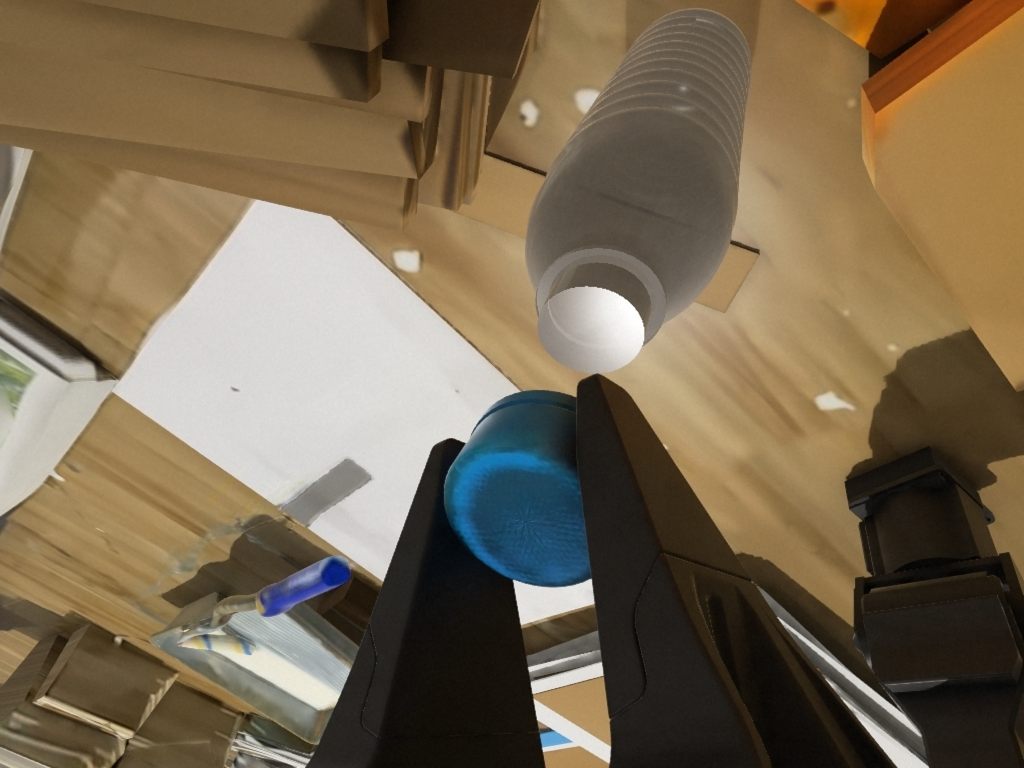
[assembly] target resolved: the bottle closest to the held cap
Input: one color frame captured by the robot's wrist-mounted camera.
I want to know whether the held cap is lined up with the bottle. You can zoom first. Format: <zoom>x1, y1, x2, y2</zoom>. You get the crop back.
<zoom>400, 170, 840, 610</zoom>
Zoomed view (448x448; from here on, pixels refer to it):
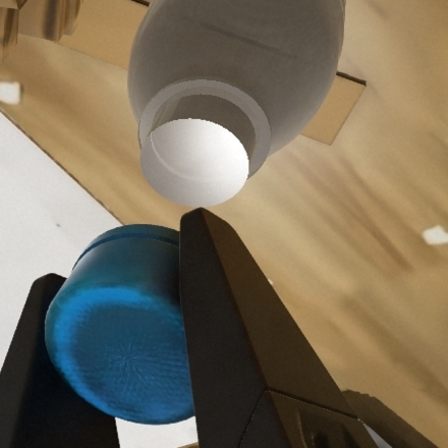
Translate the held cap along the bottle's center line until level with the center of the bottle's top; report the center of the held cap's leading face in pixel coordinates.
(195, 150)
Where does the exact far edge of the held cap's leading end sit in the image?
(139, 360)
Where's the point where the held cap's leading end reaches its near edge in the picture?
(176, 229)
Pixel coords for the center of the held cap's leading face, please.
(156, 299)
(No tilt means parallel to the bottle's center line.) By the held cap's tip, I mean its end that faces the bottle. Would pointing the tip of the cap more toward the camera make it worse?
No
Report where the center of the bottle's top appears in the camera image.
(193, 165)
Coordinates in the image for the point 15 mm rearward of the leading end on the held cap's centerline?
(130, 354)
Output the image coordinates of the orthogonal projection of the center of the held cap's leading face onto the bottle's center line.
(154, 315)
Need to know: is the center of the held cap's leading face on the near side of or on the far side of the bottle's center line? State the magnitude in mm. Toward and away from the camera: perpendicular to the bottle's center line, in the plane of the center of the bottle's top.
Near side, 5 mm
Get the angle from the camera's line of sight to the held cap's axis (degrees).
41°
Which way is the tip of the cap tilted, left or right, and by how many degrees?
Right, 7 degrees
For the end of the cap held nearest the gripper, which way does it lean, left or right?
left
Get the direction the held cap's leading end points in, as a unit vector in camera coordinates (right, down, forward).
[0.33, -0.49, 0.81]
